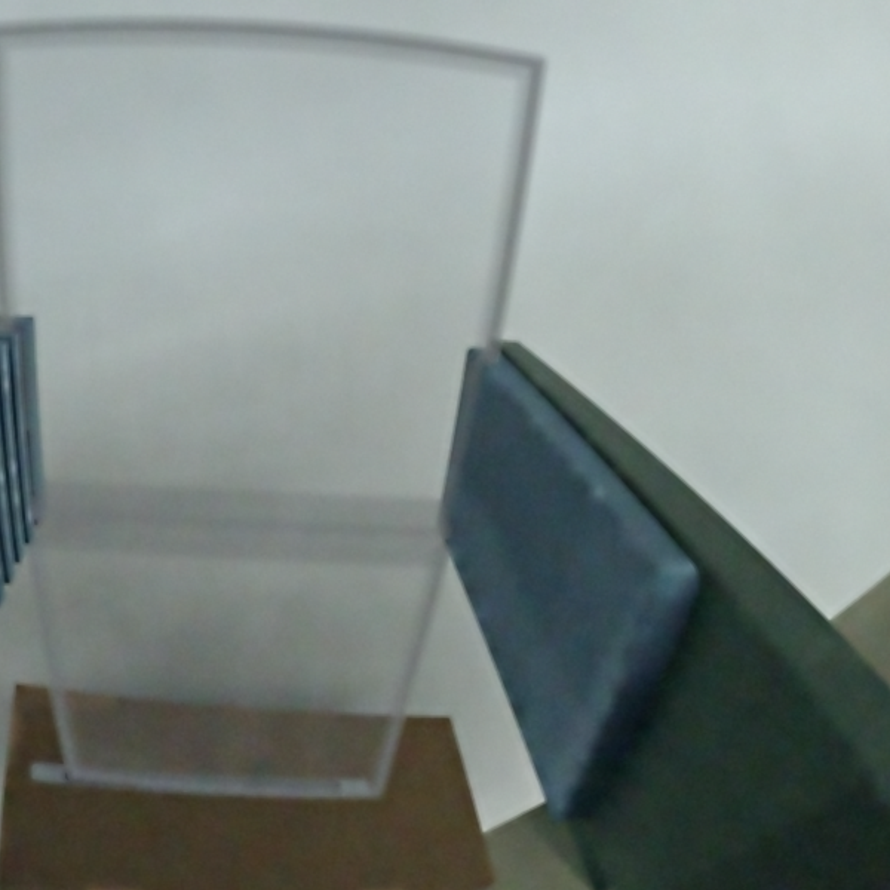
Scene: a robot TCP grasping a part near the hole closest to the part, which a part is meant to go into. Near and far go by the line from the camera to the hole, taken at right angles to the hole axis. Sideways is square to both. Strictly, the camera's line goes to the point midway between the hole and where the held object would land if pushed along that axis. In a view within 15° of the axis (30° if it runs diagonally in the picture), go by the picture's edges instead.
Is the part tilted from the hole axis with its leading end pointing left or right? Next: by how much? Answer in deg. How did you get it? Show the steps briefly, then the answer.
Leading end at (224, 791)
50 mm back along its center line: (236, 550)
If it were straight, that would be at (332, 597)
The difference has a component of 108.7 px left
At about 8.71 px/mm, that's 108.7 / 8.71 = 12.5 mm
Its back end leans asin(12.5 / 50) = 14° that way, so its leading end points right
Answer: 14° right
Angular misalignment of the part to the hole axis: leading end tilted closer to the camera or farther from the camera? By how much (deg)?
2° closer
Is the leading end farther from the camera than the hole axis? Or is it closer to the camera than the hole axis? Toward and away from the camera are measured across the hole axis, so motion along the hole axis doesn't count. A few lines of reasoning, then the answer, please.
Leading end at (224, 791), hole at (208, 784)
Gap along the axis ≈ 13.3 mm
Pushed straight in, it lands at (206, 822)
Its miss has a component of 34.2 px closer to the camera
Scale that way ≈ 4.81 px/mm
Offset = 34.2 / 4.81 = 7.1 mm
Answer: closer
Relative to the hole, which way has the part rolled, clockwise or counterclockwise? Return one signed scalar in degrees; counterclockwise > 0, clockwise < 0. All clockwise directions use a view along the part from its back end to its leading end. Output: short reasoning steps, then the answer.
Across its leading end, its midline runs from (72, 778) to (377, 795)
Matched to the hole, that would run from (70, 795) to (374, 779)
So it's rolled about 8° clockwise
Answer: -8
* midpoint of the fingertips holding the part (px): (241, 427)
